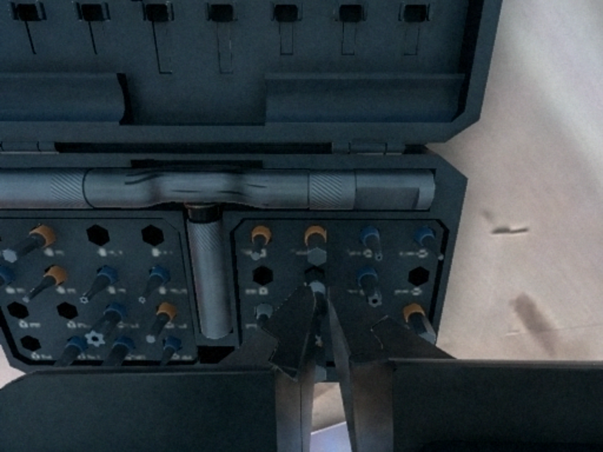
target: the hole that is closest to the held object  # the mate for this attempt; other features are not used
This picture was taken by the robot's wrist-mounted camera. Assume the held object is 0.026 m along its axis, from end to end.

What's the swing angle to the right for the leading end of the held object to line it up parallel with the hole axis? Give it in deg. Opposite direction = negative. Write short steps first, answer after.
Leading end at (313,278)
20 mm back along its center line: (318,307)
If it were straight, that would be at (315,314)
The difference has a component of 3.1 px to the right
At about 3.47 px/mm, that's 3.1 / 3.47 = 0.9 mm
Its rear end leans asin(0.9 / 20) = 3° that way, so its leading end points to the left
Final answer: +3
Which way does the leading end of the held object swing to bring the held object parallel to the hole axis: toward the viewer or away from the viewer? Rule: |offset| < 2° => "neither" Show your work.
If it were straight, the held object would be seen about 31° from end-on
It's seen about 25° from end-on
Its rear end leans 31 - 25 = 6° toward the viewer, so its leading end points away from the viewer
Final answer: toward
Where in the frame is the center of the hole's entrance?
(314,275)
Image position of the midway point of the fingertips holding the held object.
(317,306)
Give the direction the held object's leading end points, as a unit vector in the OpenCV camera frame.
[-0.03, -0.27, 0.96]
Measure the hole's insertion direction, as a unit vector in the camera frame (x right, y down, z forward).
[0.00, -0.39, 0.92]
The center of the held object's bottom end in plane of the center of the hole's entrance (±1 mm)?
yes
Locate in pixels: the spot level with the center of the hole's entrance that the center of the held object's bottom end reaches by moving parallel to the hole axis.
(313,277)
